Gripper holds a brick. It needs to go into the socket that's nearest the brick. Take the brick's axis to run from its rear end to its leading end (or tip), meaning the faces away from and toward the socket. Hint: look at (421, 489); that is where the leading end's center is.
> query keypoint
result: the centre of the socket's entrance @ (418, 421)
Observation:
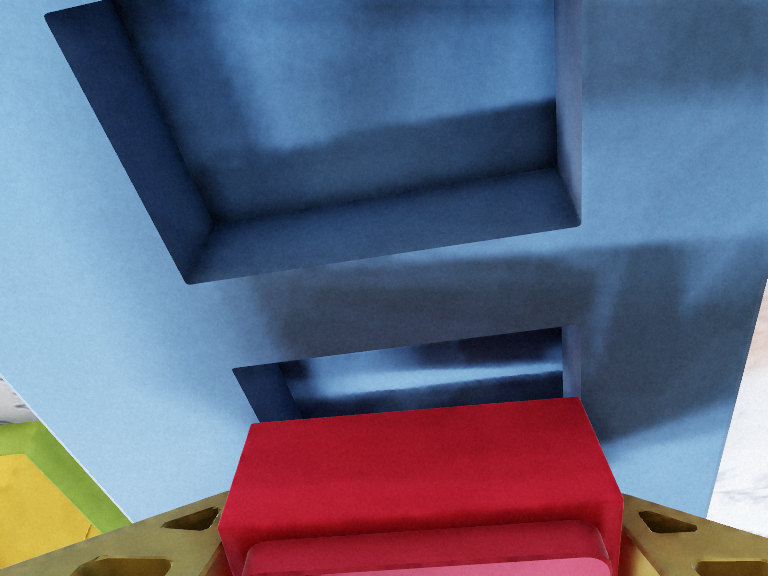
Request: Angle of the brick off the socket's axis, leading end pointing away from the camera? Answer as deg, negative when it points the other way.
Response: +13

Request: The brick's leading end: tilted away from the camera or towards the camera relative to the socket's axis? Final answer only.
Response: away

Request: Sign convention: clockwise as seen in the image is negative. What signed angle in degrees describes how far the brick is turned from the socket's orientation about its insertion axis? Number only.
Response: -5

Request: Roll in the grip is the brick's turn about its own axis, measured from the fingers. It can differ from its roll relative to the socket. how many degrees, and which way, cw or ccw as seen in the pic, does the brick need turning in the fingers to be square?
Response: 6° cw

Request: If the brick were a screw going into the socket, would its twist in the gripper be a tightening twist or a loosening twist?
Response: It would be a loosening twist of 6 degrees.

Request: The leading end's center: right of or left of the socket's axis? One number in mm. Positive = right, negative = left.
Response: 0

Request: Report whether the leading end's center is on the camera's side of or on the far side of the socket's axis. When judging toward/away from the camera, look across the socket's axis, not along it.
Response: far side

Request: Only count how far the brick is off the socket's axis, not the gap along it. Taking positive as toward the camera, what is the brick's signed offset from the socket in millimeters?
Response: -7 mm

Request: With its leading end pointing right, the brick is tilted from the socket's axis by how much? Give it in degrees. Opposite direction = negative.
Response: -1

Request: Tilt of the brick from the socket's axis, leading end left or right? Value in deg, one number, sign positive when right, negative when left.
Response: -1

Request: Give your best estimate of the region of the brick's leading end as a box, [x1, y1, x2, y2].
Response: [249, 395, 579, 568]

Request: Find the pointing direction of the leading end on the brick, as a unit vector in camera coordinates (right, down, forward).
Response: [0.02, -0.46, 0.89]

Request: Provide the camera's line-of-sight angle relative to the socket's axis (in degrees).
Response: 52 deg

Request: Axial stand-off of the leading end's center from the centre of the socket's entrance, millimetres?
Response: 8 mm

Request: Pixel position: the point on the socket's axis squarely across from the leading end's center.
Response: (419, 465)

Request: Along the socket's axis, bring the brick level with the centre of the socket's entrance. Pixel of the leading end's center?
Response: (420, 447)
